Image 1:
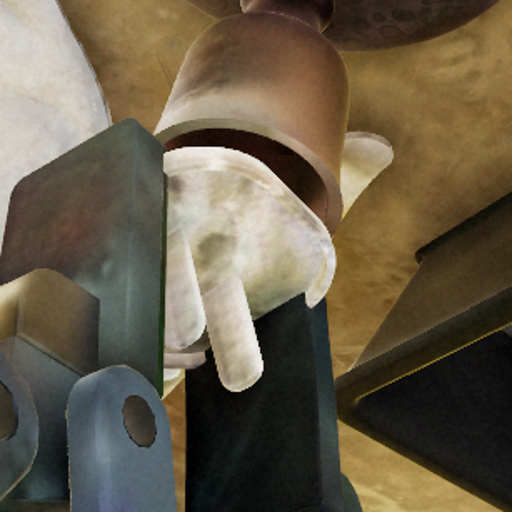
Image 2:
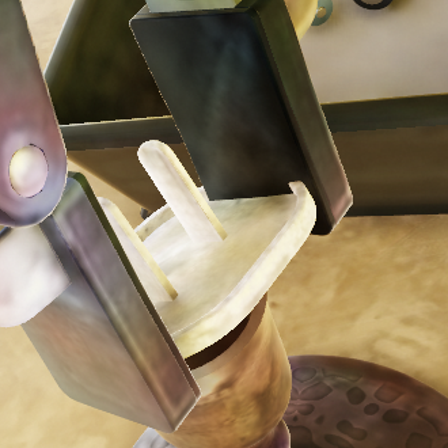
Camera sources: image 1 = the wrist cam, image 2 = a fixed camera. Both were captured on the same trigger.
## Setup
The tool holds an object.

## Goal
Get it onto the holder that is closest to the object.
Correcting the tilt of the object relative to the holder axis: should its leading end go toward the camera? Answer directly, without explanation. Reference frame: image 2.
No

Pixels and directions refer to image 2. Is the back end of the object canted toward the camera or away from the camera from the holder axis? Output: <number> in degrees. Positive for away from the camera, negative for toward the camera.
+23

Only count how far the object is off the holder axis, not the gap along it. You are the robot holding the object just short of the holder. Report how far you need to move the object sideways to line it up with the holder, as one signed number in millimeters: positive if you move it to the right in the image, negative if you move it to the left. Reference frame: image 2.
-4.5 mm

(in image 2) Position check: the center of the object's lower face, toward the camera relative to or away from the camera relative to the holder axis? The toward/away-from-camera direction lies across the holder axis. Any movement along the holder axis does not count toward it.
Toward

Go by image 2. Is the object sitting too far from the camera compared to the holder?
No

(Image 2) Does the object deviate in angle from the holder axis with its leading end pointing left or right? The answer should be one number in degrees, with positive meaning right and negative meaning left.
+7

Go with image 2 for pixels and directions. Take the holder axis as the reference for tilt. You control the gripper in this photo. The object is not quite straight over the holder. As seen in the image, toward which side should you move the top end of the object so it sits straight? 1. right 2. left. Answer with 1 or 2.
1
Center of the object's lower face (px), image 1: (191, 258)
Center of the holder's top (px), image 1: (236, 196)
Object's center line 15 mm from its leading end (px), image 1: (210, 341)
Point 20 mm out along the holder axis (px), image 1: (205, 311)
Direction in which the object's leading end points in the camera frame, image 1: [-0.16, -0.72, 0.67]
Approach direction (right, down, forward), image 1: [0.23, -0.78, 0.58]
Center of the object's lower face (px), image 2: (191, 275)
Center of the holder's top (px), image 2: (171, 302)
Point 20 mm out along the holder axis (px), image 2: (127, 219)
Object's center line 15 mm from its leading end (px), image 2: (136, 193)
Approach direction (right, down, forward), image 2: [0.38, 0.64, 0.66]
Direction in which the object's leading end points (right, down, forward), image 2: [0.55, 0.77, 0.31]
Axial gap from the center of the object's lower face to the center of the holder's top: 8.7 mm
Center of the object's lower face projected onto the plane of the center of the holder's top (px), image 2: (208, 309)
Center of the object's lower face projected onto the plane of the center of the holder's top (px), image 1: (205, 211)

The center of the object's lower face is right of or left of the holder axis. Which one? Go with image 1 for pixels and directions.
Left

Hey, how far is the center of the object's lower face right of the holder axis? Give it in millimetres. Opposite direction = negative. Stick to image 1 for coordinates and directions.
-3.6
